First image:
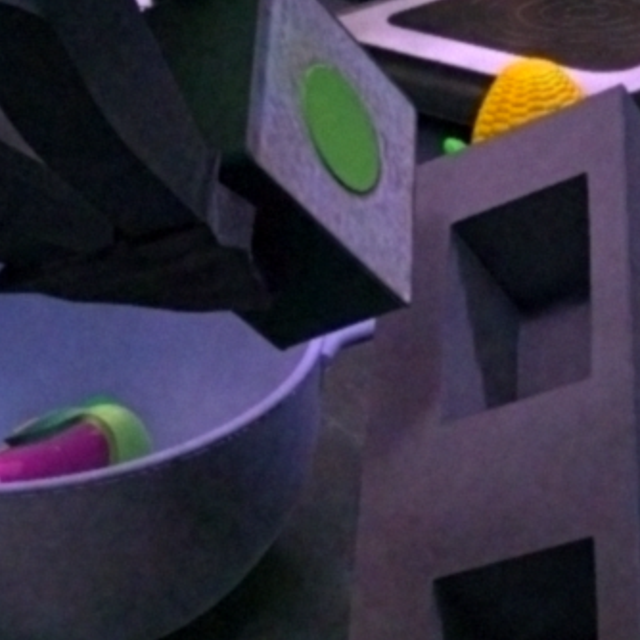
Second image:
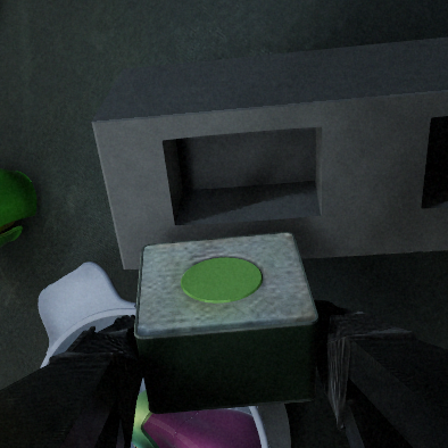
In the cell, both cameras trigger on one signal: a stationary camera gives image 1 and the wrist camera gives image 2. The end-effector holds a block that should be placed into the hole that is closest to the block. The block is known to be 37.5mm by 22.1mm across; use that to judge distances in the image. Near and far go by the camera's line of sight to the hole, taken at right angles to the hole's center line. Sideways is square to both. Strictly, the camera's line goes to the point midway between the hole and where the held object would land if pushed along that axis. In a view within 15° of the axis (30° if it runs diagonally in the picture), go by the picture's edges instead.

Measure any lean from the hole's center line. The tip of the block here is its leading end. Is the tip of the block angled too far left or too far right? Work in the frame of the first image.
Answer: Too far right
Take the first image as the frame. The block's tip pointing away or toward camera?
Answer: away
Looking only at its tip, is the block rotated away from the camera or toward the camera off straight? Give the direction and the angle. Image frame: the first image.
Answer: Away from the camera, 4.6°
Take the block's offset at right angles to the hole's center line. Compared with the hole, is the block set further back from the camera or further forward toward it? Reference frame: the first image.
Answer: Further back
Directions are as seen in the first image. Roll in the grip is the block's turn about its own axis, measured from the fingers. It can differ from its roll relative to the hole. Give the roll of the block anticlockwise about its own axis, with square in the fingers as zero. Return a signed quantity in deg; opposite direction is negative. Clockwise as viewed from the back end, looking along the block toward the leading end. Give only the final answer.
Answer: 3.1
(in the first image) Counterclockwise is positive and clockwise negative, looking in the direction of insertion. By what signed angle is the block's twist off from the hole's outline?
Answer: -1.5°
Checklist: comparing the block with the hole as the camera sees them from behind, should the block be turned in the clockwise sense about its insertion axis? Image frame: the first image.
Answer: No
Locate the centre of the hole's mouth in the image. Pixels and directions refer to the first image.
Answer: [515, 295]
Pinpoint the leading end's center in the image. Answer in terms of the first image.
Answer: [353, 229]
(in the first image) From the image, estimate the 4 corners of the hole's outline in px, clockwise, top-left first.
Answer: [449, 224], [588, 170], [592, 377], [438, 426]
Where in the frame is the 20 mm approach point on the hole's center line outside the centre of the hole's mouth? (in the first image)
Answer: [446, 209]
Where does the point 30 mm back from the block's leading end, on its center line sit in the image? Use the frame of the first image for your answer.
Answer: [229, 110]
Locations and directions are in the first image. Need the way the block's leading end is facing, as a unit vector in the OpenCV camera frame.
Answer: [0.55, 0.45, 0.71]
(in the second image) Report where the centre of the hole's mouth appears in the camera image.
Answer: [244, 179]
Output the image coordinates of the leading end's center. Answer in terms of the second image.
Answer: [220, 274]
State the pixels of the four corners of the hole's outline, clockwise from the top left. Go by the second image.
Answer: [161, 139], [322, 125], [321, 216], [175, 226]
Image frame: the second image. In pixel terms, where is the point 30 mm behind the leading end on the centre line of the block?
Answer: [227, 347]
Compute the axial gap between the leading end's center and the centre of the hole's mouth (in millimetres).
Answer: 16.8 mm
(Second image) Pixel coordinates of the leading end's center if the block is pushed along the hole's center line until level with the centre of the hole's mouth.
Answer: [223, 242]
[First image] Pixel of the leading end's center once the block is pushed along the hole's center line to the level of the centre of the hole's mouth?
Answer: [412, 297]
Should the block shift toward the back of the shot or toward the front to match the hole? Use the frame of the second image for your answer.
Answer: Toward the front
